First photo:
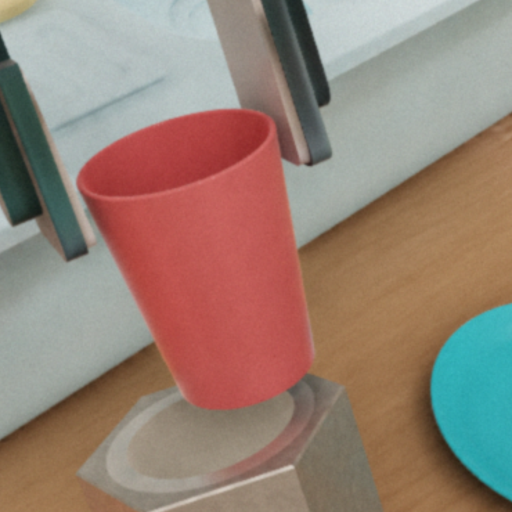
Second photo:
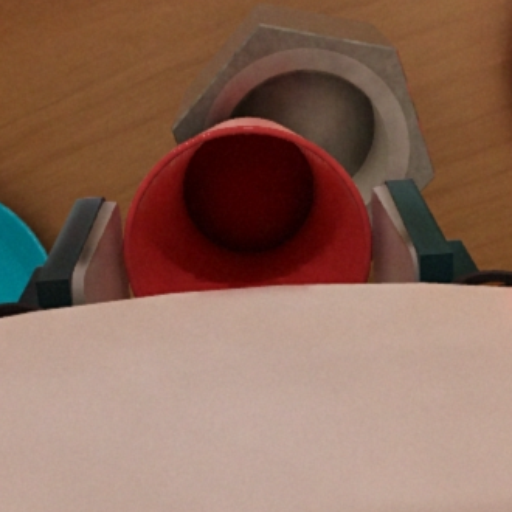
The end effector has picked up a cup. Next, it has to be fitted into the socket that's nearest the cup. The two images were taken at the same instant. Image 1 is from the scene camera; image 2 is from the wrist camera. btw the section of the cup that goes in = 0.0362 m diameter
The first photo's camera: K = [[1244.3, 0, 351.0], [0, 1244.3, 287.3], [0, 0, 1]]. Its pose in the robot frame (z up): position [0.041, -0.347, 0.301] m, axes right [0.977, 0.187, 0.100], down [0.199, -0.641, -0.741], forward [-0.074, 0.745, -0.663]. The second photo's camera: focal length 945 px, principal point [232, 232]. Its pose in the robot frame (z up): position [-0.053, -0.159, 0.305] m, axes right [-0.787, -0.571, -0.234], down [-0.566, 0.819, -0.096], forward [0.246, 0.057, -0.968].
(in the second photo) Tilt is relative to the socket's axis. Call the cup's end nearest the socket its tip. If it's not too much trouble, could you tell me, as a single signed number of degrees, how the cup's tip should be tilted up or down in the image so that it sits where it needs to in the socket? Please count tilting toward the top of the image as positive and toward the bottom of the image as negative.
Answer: +5°
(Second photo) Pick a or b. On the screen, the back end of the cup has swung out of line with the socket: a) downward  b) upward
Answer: b
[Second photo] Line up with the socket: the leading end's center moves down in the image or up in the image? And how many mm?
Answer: Up, 6.1 mm
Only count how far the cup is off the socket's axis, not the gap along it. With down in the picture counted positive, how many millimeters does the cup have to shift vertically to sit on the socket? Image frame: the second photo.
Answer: -6.1 mm
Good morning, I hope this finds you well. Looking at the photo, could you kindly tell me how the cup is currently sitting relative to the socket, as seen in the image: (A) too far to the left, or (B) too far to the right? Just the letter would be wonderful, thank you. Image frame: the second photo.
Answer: A
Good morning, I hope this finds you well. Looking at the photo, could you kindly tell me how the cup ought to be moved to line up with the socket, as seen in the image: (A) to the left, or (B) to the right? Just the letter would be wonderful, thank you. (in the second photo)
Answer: B
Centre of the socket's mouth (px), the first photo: [210, 427]
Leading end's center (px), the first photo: [247, 368]
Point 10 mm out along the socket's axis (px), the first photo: [196, 388]
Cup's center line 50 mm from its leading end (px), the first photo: [180, 165]
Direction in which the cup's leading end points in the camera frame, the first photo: [0.23, 0.85, 0.47]
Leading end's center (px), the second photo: [248, 187]
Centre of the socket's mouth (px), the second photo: [304, 153]
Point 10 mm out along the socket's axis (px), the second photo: [306, 164]
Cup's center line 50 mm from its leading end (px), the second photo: [247, 245]
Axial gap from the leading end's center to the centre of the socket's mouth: 6.8 mm
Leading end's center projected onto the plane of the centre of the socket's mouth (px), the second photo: [248, 179]
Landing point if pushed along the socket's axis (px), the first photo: [256, 395]
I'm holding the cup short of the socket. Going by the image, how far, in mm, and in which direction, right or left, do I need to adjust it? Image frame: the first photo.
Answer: 11.9 mm, left
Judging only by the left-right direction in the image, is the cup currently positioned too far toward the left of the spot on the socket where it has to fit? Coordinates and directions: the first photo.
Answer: No
